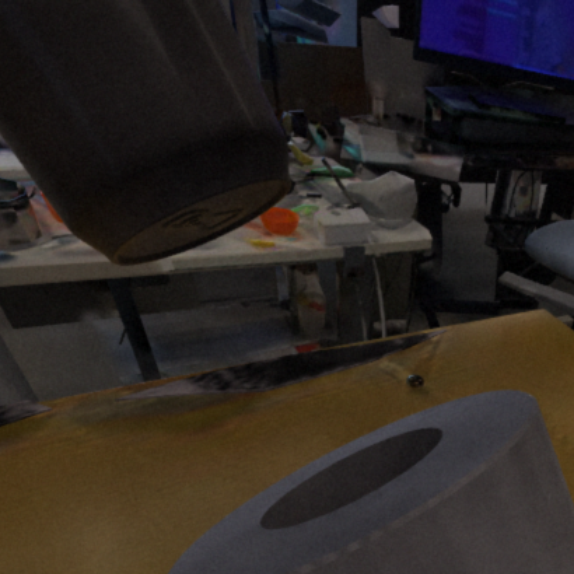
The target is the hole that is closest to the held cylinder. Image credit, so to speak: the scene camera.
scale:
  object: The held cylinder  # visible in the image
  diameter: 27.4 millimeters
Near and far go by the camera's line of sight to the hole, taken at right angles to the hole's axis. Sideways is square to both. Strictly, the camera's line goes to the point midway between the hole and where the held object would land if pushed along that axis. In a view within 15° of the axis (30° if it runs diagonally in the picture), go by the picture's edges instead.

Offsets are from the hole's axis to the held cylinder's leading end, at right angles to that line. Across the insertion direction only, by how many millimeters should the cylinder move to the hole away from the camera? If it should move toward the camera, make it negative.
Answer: +2.1 mm
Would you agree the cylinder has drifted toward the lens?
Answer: Yes
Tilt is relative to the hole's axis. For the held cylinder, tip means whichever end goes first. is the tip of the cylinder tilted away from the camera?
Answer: yes
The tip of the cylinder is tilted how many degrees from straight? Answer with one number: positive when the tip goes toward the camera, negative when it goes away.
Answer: -5.4°
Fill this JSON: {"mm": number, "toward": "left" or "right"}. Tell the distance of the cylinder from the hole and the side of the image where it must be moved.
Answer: {"mm": 0.7, "toward": "right"}
